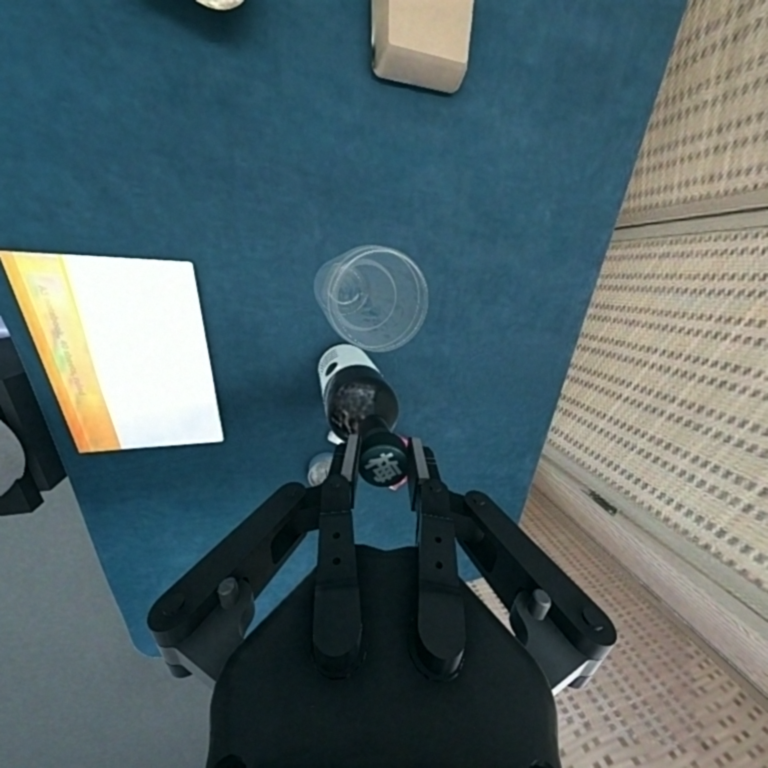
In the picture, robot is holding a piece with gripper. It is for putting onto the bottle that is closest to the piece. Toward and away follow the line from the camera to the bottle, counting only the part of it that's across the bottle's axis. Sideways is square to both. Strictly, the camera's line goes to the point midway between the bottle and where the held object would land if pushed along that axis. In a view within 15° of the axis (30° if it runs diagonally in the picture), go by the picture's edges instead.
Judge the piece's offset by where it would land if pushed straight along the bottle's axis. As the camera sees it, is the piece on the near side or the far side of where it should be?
the near side

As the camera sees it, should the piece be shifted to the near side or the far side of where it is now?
the far side

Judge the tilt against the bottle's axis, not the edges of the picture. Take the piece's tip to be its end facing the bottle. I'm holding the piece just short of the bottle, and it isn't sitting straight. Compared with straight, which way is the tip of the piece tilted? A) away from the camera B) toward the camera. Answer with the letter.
A

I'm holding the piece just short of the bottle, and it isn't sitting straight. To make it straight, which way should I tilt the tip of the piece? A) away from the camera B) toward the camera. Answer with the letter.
B

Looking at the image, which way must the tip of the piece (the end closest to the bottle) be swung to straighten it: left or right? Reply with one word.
left

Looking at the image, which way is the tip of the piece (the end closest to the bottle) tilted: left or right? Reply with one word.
right

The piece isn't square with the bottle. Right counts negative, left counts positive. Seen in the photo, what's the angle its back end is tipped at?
14°
